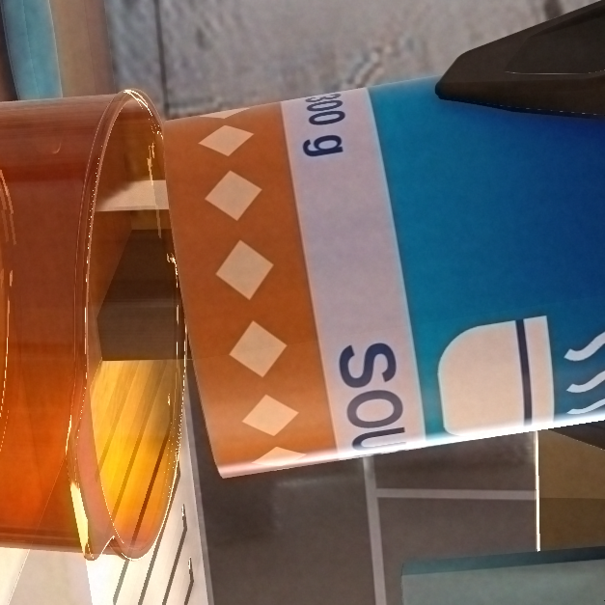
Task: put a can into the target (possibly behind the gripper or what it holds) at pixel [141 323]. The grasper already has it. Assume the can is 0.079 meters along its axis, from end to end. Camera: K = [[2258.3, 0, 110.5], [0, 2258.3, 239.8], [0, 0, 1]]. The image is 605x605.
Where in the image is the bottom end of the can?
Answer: [193, 299]
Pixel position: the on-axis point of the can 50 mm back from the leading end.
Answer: [469, 254]
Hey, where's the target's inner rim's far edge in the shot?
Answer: [185, 322]
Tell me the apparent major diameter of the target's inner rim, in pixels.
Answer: 448 px
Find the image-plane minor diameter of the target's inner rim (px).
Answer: 97 px
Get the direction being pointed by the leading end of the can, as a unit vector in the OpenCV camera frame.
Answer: [-0.98, 0.16, 0.09]
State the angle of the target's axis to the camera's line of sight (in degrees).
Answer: 78°
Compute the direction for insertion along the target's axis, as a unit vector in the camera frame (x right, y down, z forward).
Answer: [-0.97, 0.01, 0.23]
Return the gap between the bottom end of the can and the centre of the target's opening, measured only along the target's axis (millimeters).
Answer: 9 mm
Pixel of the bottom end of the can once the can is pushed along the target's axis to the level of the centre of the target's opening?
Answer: [145, 299]
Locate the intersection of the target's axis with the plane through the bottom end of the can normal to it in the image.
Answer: [189, 323]
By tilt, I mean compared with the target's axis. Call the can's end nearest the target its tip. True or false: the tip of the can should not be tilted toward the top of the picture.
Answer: False
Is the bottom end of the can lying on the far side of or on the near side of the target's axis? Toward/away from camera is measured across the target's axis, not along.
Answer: Far side
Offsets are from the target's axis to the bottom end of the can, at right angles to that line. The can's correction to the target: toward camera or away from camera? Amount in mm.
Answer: Toward camera, 3 mm.
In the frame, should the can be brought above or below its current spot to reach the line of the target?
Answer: Below
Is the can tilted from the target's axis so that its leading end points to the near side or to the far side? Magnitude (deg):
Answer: Near side, 8°
